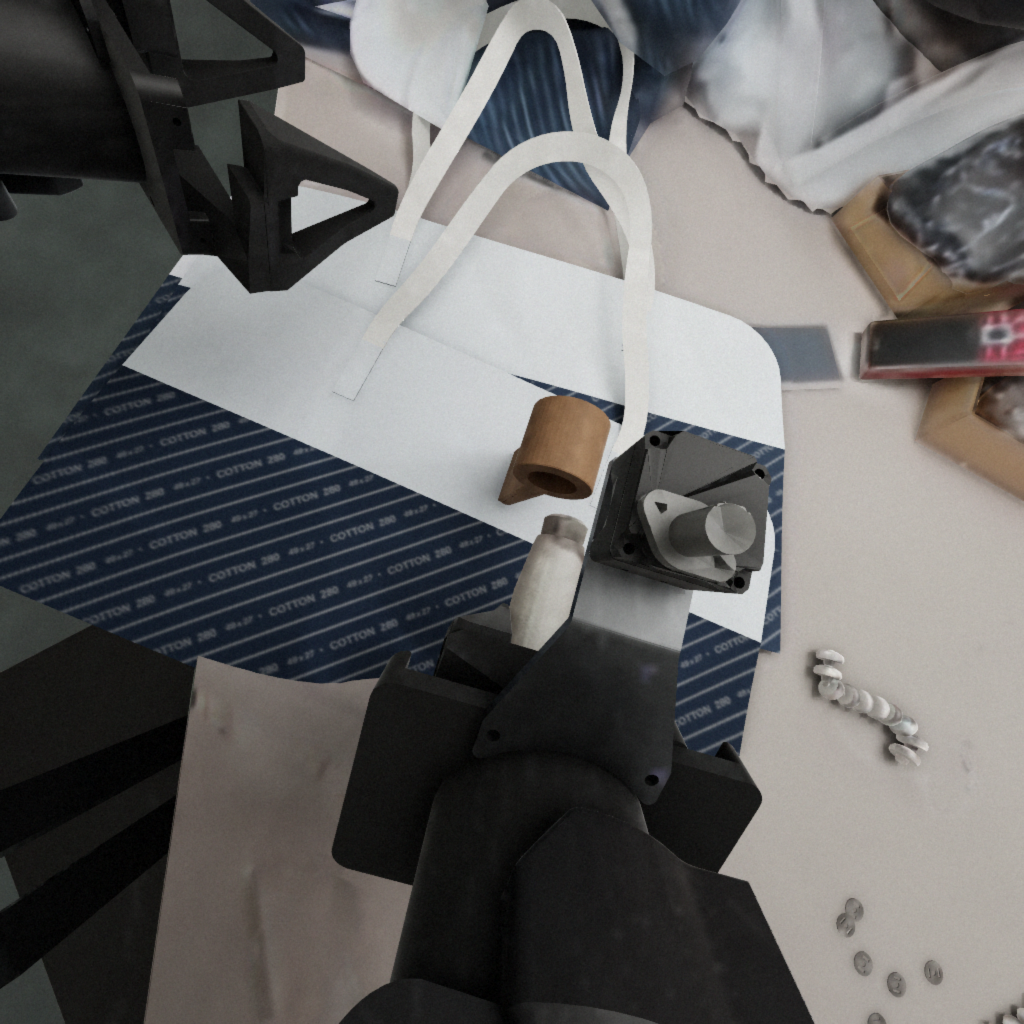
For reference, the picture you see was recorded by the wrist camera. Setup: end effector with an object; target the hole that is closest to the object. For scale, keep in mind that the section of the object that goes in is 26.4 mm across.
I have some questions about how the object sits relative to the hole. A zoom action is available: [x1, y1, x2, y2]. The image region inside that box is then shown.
[450, 450, 680, 680]
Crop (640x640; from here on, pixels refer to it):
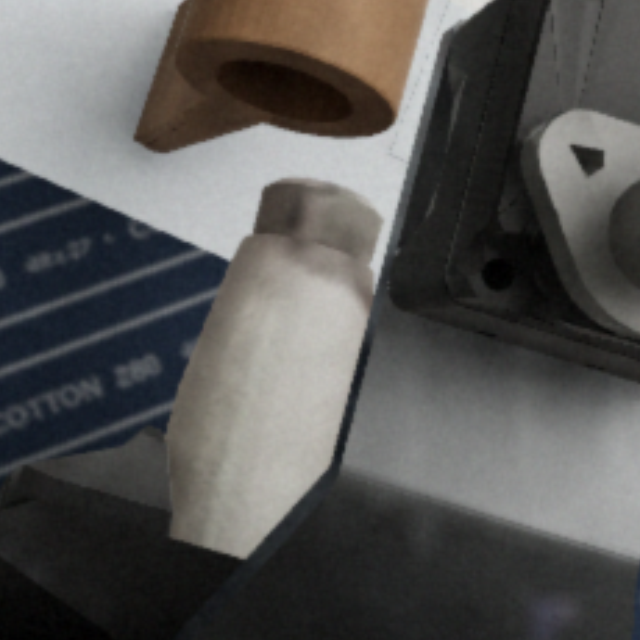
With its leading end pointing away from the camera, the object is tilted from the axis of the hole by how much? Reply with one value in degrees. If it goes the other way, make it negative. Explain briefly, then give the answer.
If it were straight, the object would be seen about 75° from end-on
It's seen about 73° from end-on
Its back end leans 75 - 73 = 2° towards the camera, so its leading end points away from the camera
Final answer: 2
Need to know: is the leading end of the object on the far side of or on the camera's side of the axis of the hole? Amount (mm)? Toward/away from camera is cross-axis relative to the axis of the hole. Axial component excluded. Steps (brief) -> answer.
Leading end at (325, 196), hole at (282, 92)
Gap along the axis ≈ 19.3 mm
Pushed straight in, it lands at (352, 100)
Its miss has a component of 11.8 px towards the camera
Scale that way ≈ 1.83 px/mm
Offset = 11.8 / 1.83 = 6.4 mm
Final answer: Camera's side, 6.4 mm
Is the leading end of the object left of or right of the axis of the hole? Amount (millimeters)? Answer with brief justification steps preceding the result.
Leading end at (325, 196), hole at (282, 92)
Gap along the axis ≈ 19.3 mm
Pushed straight in, it lands at (352, 100)
Its miss has a component of 69.4 px right
Scale that way ≈ 5.29 px/mm
Offset = 69.4 / 5.29 = 13.1 mm
Final answer: Right, 13.1 mm
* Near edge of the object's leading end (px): (332, 179)
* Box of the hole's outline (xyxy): [214, 60, 352, 122]
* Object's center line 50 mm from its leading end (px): (250, 468)
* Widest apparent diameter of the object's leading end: 117 px
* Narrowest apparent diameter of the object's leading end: 34 px
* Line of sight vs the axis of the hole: 70°
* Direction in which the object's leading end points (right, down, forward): [0.29, -0.92, 0.27]
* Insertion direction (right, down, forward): [0.30, -0.92, 0.24]
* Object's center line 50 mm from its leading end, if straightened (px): (247, 467)
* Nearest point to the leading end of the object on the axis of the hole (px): (254, 184)
